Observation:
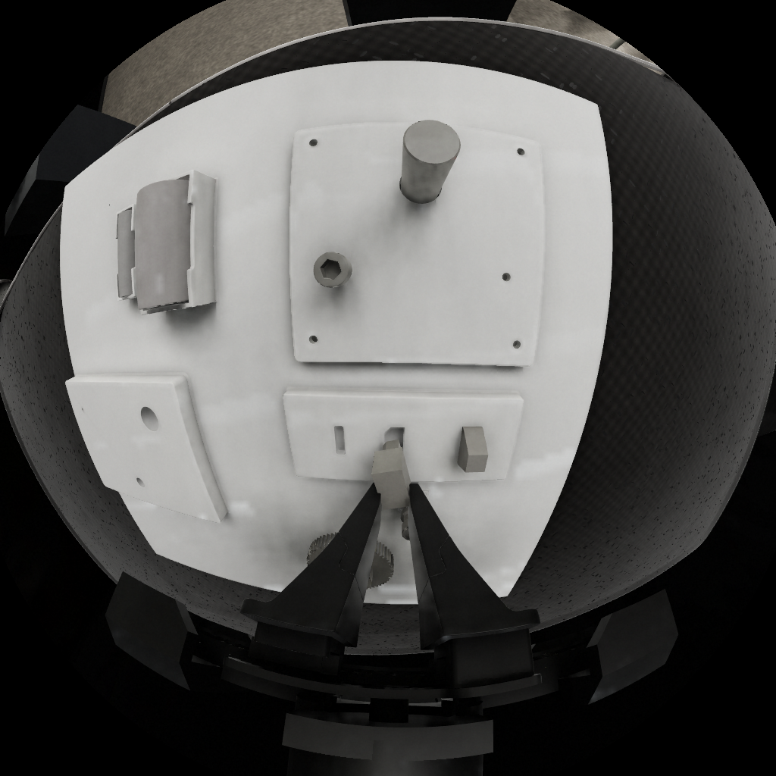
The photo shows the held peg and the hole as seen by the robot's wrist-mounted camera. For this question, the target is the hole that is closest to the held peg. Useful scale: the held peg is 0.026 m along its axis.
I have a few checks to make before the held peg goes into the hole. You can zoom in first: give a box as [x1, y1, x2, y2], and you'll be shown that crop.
[330, 390, 450, 510]
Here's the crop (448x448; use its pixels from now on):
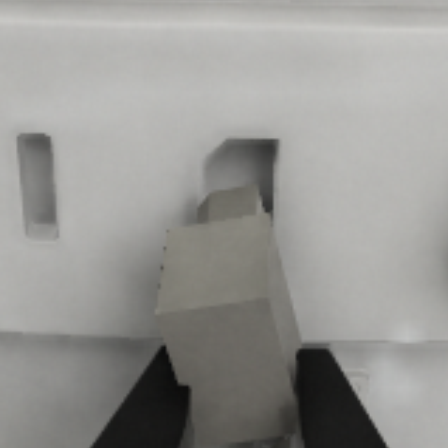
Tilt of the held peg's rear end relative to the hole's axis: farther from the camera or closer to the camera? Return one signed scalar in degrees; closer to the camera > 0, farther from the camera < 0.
-1.7
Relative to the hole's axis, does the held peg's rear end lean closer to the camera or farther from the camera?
Farther
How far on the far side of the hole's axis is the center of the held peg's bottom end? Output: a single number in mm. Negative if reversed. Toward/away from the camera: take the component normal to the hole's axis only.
3.7
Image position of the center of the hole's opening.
(237, 201)
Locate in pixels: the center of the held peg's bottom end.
(239, 241)
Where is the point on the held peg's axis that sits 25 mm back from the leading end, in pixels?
(232, 372)
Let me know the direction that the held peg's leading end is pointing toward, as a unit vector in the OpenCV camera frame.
[0.05, -0.39, 0.92]
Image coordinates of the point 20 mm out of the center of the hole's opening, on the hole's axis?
(235, 293)
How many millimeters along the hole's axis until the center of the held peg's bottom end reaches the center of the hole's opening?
3.9 mm
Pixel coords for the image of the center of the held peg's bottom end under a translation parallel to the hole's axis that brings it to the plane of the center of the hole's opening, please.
(239, 225)
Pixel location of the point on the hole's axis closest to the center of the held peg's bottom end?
(237, 217)
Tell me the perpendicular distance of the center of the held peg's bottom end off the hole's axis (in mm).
3.7 mm
